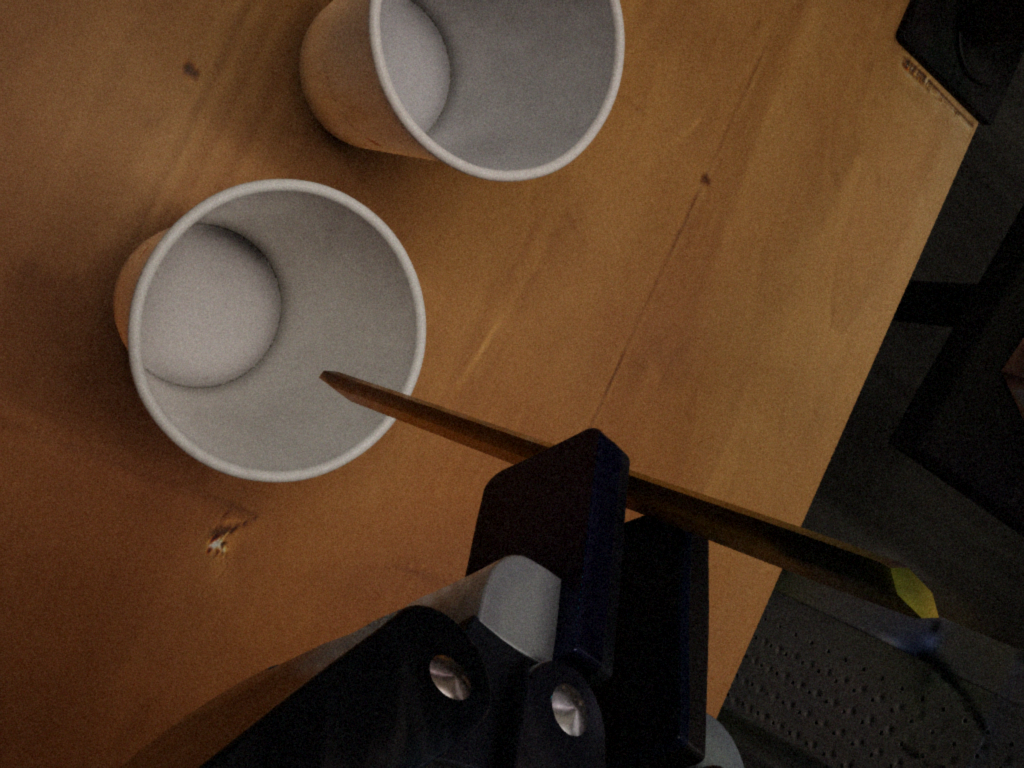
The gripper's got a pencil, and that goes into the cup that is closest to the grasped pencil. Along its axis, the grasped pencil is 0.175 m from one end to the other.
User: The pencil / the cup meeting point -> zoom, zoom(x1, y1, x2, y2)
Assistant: zoom(0, 10, 590, 600)
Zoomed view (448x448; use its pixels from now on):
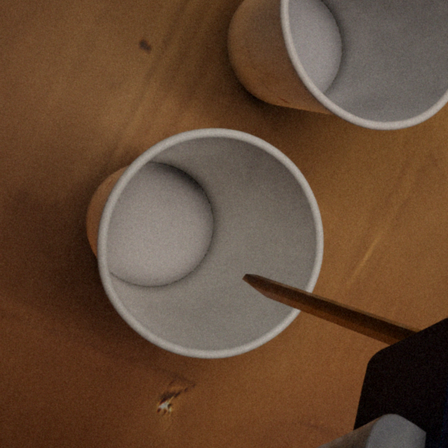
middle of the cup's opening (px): (218, 246)
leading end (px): (243, 279)
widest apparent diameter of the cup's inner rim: 216 px
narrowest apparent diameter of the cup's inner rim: 208 px
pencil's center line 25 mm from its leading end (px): (273, 290)
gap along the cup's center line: 63.6 mm
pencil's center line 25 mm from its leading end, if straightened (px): (273, 291)

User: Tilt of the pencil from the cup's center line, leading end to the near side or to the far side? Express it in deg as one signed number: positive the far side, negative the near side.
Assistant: 0

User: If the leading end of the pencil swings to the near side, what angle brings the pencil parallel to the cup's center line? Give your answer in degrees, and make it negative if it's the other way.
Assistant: 0

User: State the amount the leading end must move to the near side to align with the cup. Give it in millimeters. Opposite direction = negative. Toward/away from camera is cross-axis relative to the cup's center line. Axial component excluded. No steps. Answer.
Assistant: -10.9

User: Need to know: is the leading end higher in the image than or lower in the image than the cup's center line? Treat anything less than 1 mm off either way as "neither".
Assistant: lower

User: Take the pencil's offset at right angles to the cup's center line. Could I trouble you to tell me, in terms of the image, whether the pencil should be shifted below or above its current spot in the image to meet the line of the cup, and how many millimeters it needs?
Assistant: Above, 7.9 mm
